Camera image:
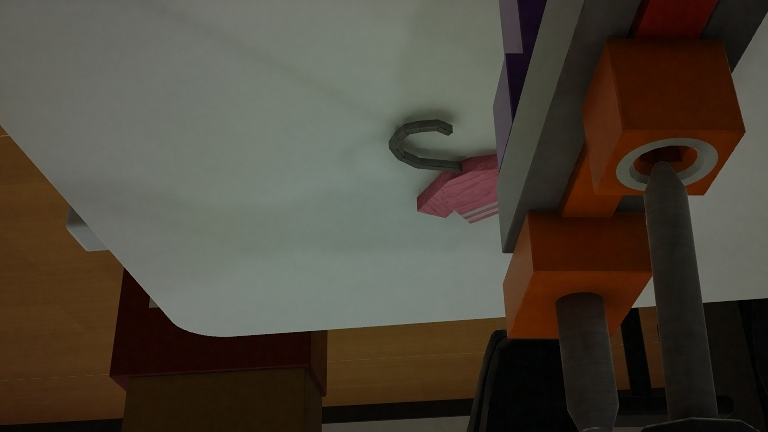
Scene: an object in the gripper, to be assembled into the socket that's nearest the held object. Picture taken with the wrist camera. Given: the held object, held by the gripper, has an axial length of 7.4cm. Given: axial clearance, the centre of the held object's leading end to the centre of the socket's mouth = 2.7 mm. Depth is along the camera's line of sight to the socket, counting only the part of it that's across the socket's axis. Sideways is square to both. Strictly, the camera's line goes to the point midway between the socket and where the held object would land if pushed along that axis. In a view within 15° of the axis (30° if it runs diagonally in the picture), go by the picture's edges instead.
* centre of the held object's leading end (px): (661, 163)
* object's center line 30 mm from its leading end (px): (686, 359)
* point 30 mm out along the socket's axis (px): (703, 352)
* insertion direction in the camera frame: [-0.02, -0.87, 0.49]
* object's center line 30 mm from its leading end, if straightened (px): (699, 358)
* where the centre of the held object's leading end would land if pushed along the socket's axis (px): (658, 148)

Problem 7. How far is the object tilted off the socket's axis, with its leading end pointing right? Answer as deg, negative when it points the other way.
+3

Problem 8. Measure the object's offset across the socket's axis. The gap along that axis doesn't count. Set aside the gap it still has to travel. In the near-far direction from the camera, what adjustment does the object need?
Move it farther from the camera.

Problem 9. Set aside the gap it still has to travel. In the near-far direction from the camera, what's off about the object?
It's too near the camera.
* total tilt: 3 degrees
